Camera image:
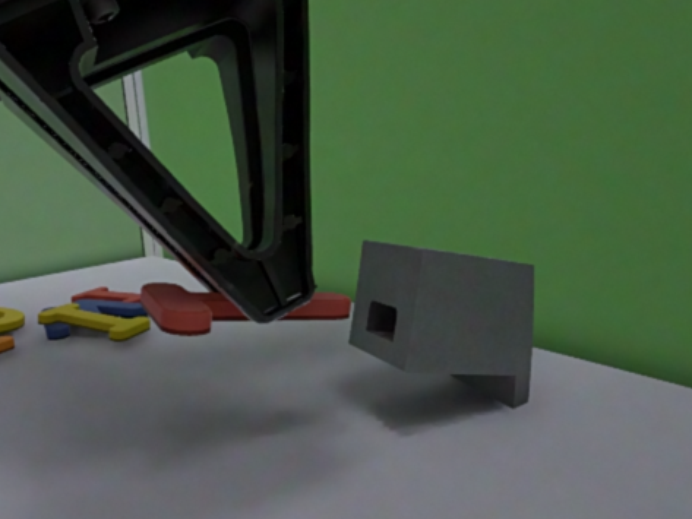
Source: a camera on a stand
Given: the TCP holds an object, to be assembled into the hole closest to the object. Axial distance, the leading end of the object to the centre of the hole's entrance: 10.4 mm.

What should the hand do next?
Swing the object's rear end 5° up in the image, pivoting on its leading end. Roll it 3° counterclockwise, as seen from its rear end. Move the object 3 mm down in the image and 3 mm away from the camera. Then guide it straight in.

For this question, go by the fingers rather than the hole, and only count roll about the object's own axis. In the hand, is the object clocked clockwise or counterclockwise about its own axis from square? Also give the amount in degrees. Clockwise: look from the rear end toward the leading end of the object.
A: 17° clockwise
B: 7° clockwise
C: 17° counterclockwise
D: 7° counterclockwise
B
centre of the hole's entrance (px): x=381, y=320
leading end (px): x=348, y=305
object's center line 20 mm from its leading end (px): x=263, y=305
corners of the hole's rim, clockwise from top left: x=370, y=299, x=398, y=308, x=393, y=342, x=365, y=330
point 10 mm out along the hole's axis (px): x=343, y=317
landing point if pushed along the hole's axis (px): x=388, y=308
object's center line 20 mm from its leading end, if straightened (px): x=263, y=298
